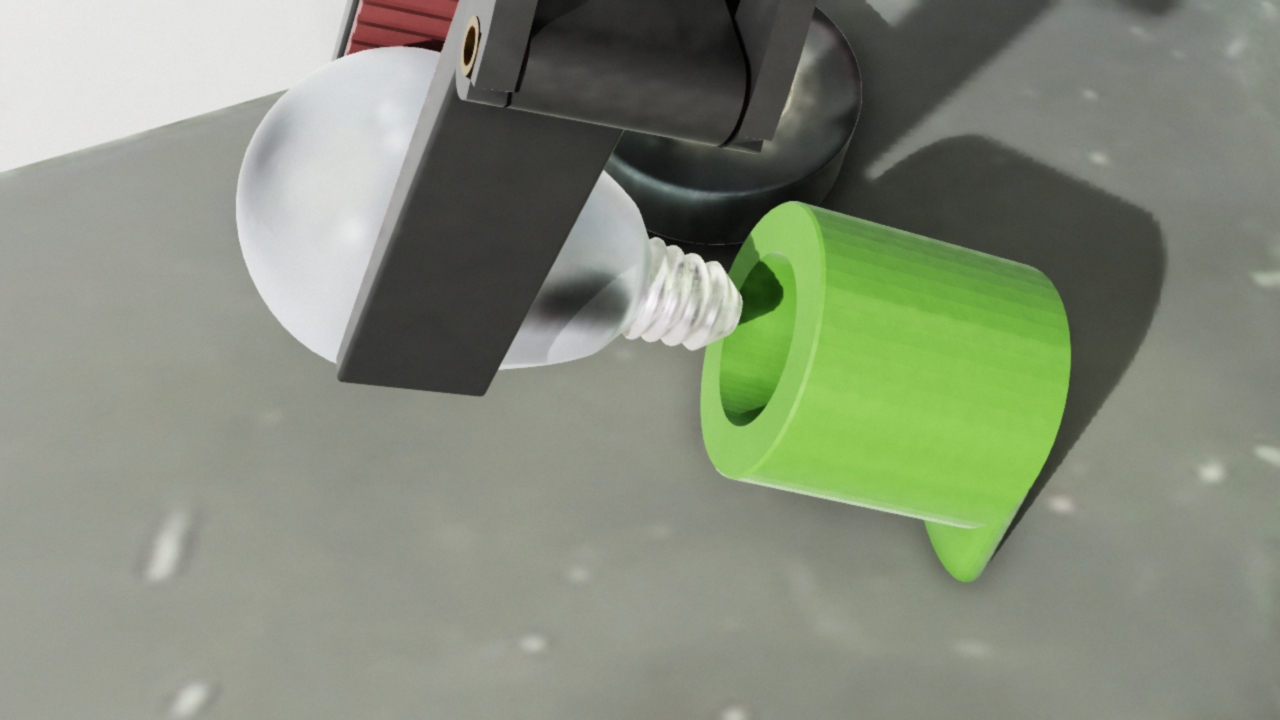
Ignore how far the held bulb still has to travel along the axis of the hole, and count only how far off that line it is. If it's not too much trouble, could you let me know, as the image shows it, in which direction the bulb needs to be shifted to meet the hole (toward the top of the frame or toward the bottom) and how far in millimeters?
Toward the bottom of the frame, 3.1 mm
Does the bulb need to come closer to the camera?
Yes.
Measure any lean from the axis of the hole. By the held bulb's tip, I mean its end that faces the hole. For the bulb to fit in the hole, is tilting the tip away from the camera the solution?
No
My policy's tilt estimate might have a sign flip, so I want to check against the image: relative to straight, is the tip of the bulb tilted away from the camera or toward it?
The tip is tilted away from the camera.
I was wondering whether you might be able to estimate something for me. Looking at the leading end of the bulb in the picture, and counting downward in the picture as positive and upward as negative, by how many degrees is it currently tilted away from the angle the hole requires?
+3°
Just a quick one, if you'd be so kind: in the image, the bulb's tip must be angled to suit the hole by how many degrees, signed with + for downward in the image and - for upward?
-3°
